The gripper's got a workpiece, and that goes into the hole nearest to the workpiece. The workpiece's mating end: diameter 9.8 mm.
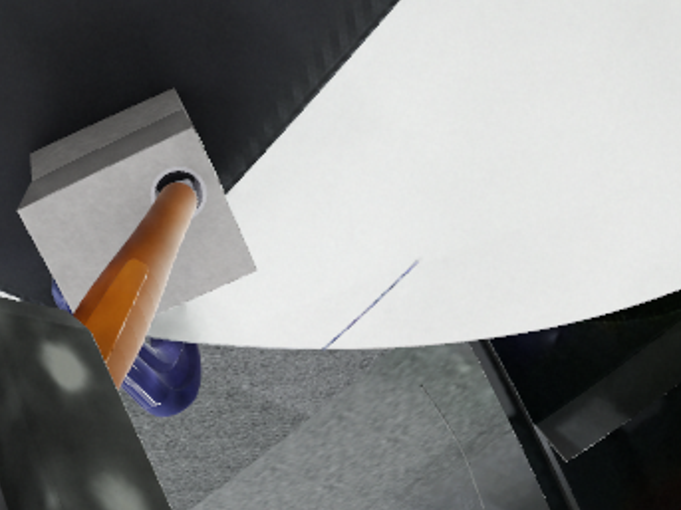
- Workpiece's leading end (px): (187, 183)
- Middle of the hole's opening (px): (178, 194)
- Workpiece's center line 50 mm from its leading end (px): (156, 239)
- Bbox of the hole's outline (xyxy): [154, 170, 202, 217]
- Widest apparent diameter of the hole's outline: 48 px
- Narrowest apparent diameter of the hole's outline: 47 px
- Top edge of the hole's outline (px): (179, 170)
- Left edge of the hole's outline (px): (154, 193)
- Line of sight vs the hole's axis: 14 deg
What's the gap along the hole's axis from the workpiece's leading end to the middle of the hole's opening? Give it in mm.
Can't tell exactly from nearly end-on: roughly 0 to 14 mm. A side view would settle it.
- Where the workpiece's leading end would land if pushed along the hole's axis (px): (186, 182)
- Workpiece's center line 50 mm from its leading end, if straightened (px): (205, 237)
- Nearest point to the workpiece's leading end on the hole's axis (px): (179, 196)
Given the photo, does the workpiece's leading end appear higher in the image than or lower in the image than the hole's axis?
Higher
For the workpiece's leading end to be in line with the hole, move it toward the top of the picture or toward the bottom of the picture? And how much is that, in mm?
Down, 3.6 mm
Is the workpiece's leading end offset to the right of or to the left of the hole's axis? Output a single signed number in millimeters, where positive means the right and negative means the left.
2.1
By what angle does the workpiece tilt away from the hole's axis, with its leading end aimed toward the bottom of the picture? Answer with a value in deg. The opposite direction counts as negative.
-1
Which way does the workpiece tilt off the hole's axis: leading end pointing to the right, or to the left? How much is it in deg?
Right, 12 deg
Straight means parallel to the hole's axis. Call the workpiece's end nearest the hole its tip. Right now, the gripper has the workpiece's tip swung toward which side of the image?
Right
